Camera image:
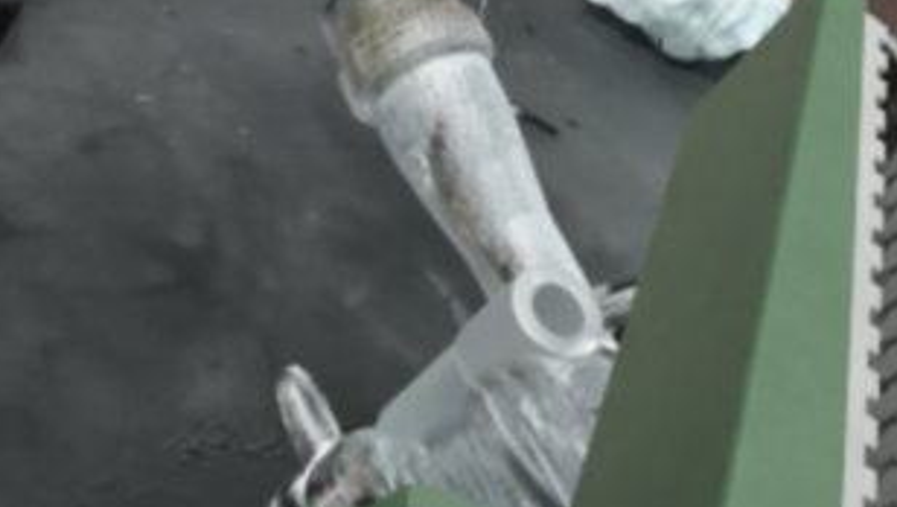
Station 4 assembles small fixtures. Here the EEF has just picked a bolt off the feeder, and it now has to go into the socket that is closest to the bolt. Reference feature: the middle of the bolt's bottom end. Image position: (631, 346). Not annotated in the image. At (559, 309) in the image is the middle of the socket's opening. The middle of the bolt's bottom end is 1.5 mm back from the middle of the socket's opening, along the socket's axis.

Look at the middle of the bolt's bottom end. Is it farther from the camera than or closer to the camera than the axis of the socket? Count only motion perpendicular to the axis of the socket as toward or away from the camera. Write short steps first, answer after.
Leading end at (631, 346), socket at (559, 309)
Gap along the axis ≈ 1.5 mm
Pushed straight in, it lands at (623, 354)
Its miss has a component of 17.4 px farther from the camera
Scale that way ≈ 6.43 px/mm
Offset = 17.4 / 6.43 = 2.7 mm
Final answer: farther
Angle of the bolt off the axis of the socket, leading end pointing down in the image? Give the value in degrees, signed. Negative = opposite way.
1
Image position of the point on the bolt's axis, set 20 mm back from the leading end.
(741, 240)
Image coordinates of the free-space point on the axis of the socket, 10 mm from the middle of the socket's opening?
(612, 257)
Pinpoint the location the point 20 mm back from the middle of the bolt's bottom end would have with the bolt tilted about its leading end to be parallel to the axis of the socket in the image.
(743, 243)
